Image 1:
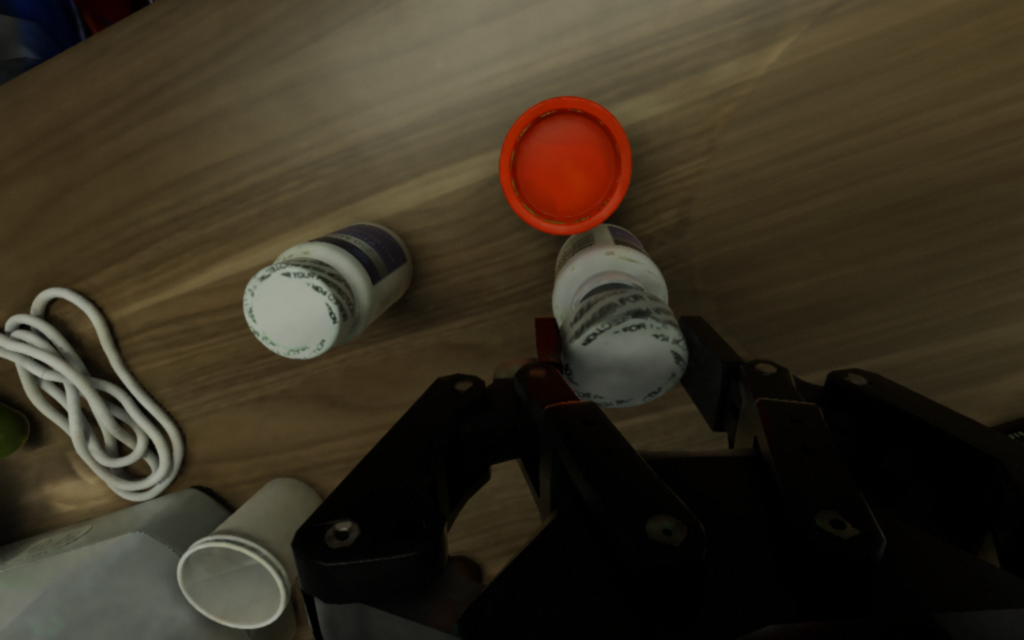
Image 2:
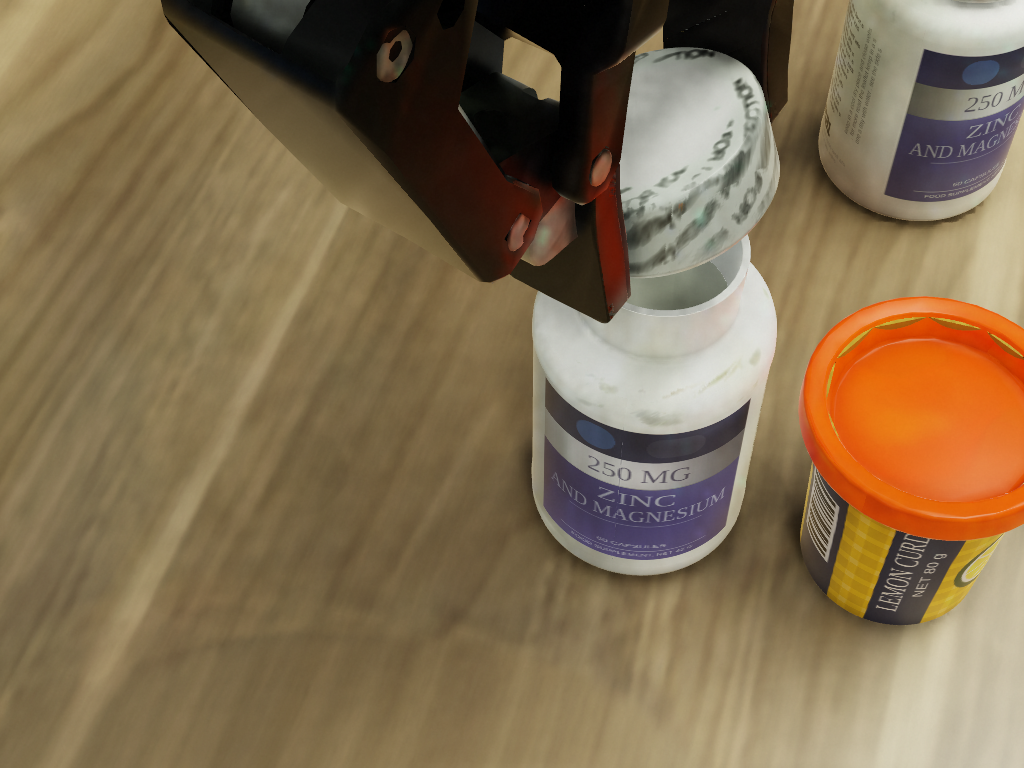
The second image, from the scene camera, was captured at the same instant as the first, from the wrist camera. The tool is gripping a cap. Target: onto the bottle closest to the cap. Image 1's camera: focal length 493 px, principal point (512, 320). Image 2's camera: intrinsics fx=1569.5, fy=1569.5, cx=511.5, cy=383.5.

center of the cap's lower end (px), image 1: (616, 332)
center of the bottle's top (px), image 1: (613, 321)
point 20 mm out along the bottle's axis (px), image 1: (618, 342)
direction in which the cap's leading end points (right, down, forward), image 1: [0.00, -0.63, 0.78]
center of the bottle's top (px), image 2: (662, 246)
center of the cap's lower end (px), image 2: (669, 199)
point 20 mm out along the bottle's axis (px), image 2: (670, 168)
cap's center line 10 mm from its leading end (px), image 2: (652, 156)
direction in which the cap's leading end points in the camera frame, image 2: [0.34, 0.63, 0.70]
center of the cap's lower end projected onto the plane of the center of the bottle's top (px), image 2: (664, 246)
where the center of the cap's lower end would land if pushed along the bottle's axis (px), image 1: (613, 320)

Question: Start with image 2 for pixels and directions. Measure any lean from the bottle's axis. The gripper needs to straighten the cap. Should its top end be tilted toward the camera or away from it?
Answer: toward
